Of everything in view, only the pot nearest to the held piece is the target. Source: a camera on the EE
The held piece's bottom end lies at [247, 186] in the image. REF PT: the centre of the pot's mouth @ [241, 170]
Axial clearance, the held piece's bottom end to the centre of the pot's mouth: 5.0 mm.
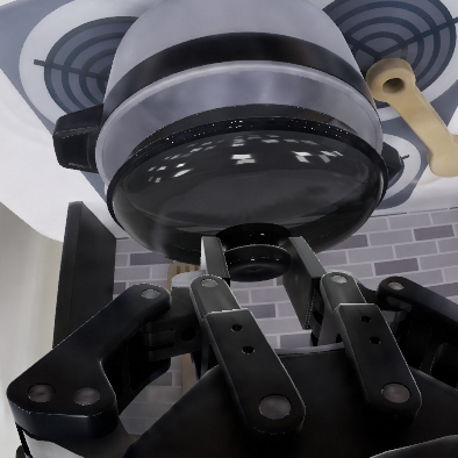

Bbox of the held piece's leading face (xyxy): [120, 102, 370, 235]
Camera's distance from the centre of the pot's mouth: 17.8 cm
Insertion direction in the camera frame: [0.01, -0.90, 0.44]
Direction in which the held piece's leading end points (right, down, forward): [0.01, -0.89, 0.45]
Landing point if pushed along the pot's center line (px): [246, 176]

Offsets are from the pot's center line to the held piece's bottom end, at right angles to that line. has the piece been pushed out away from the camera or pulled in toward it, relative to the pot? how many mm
pushed out away from the camera, 5.9 mm

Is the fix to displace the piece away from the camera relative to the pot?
No

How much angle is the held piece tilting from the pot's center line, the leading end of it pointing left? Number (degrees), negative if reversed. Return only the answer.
0
